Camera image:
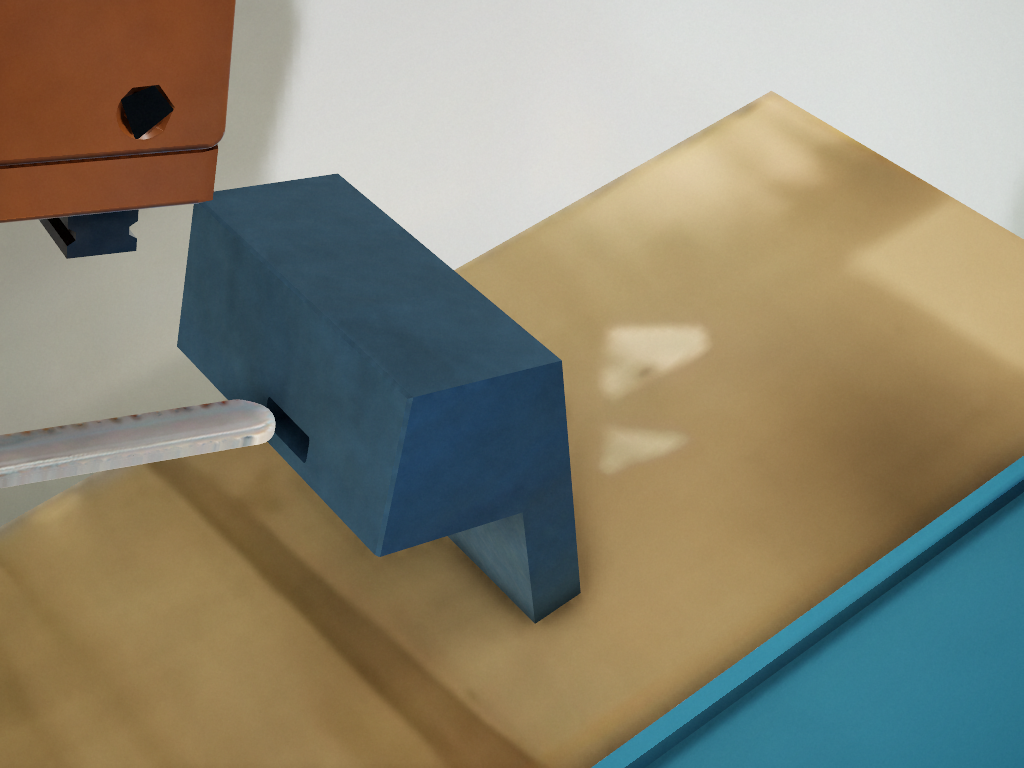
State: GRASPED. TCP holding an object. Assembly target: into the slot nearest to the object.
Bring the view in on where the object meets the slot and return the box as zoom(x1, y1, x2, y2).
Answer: zoom(80, 260, 360, 540)
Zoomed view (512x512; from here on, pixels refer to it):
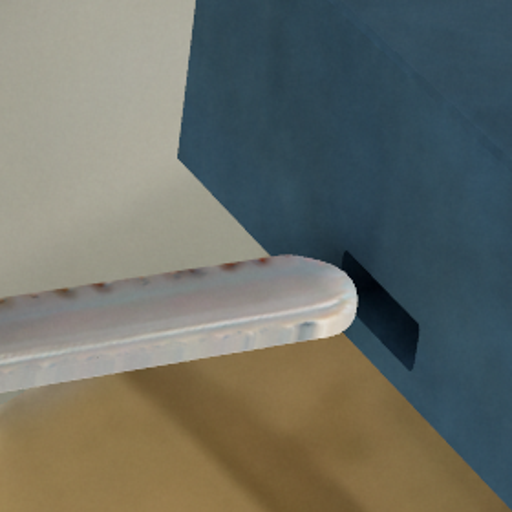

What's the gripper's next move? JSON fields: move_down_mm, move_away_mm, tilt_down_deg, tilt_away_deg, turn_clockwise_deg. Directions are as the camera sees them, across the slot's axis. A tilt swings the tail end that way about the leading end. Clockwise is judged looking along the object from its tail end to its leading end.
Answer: {"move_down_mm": 2.3, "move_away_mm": -2.9, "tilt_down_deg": 4, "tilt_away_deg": -6, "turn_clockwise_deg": -8}
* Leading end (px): [353, 290]
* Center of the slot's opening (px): [377, 310]
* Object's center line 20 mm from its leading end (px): [148, 323]
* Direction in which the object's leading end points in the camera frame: [0.84, -0.14, 0.52]
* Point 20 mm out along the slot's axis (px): [184, 358]
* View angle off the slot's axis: 60.3°

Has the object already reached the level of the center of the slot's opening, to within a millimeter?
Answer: Yes
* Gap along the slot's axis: 0 mm
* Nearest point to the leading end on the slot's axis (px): [374, 311]
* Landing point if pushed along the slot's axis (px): [356, 289]
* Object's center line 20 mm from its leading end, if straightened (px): [160, 337]
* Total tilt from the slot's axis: 7.3°
